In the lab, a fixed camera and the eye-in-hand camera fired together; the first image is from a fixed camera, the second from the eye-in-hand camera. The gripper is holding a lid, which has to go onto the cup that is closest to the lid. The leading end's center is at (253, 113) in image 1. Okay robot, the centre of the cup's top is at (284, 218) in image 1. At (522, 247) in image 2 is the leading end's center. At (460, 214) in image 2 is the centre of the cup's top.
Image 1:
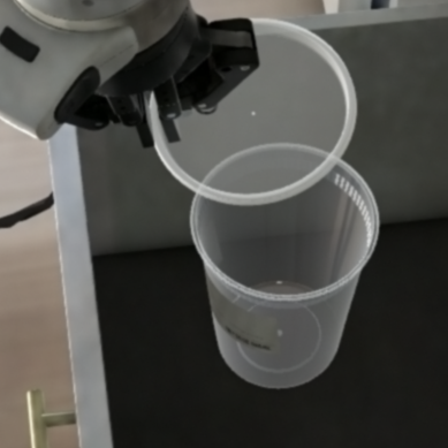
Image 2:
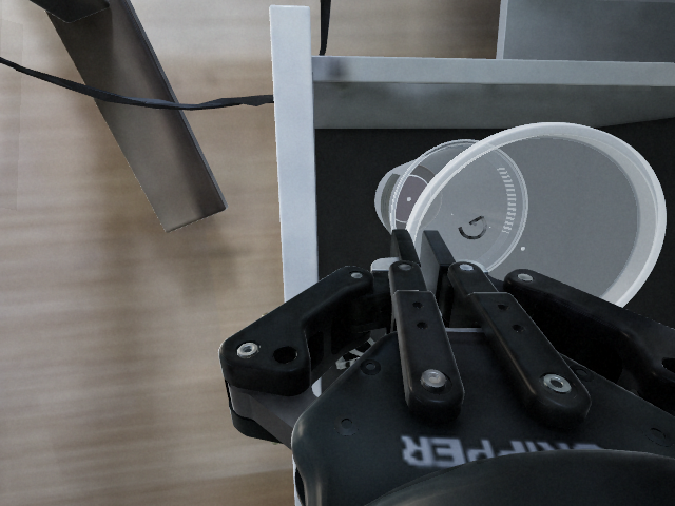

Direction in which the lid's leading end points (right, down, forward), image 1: [0.08, 0.42, 0.91]
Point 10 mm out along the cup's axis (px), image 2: (466, 216)
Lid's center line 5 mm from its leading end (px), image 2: (527, 251)
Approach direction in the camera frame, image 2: [-0.11, -0.24, 0.97]
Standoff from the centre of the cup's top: 112.1 mm
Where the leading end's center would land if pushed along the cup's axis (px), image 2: (435, 216)
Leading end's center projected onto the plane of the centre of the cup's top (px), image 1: (250, 224)
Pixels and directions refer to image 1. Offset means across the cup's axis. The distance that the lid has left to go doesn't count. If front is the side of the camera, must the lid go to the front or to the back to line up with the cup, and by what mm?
To the back, 4.7 mm.
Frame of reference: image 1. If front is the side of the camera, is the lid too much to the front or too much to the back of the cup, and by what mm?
Too much to the front, 4.7 mm.
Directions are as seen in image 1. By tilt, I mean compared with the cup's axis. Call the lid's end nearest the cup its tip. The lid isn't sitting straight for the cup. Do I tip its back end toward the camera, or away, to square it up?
Away
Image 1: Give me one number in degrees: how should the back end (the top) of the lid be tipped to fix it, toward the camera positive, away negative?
-11°
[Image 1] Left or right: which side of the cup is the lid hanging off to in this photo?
left
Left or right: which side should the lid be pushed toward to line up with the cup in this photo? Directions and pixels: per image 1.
right
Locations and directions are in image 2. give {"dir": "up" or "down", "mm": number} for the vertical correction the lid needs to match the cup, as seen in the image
{"dir": "up", "mm": 7.7}
